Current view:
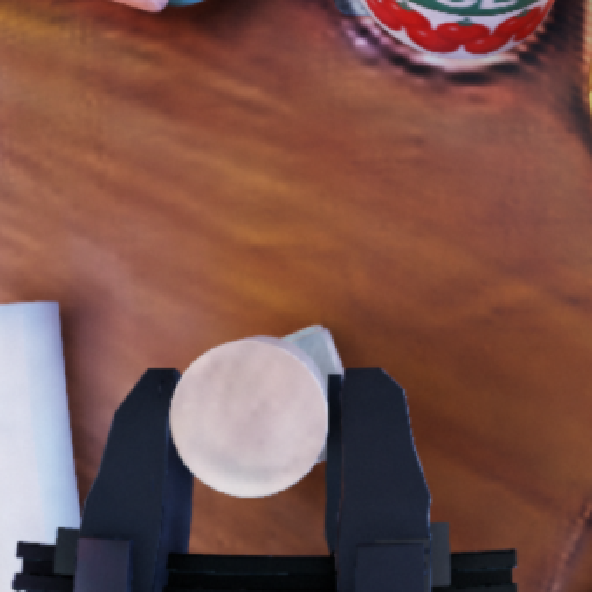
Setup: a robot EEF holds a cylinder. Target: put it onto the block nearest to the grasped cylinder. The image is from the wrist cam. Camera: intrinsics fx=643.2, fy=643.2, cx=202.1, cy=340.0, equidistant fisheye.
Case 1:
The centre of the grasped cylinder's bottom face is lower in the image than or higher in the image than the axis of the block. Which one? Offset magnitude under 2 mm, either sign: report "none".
higher
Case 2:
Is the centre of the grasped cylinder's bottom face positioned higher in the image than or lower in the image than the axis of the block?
higher
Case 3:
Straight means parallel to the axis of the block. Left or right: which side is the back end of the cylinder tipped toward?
Right
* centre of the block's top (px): (282, 410)
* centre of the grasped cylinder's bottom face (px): (262, 400)
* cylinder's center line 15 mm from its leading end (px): (255, 410)
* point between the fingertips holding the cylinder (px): (255, 372)
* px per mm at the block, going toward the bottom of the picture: 4.2
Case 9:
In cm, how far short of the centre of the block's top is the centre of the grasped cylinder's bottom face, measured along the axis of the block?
Hard to tell from nearly end-on: about 0.00 to 0.60 cm. A side view would help.
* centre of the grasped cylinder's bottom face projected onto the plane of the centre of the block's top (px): (265, 398)
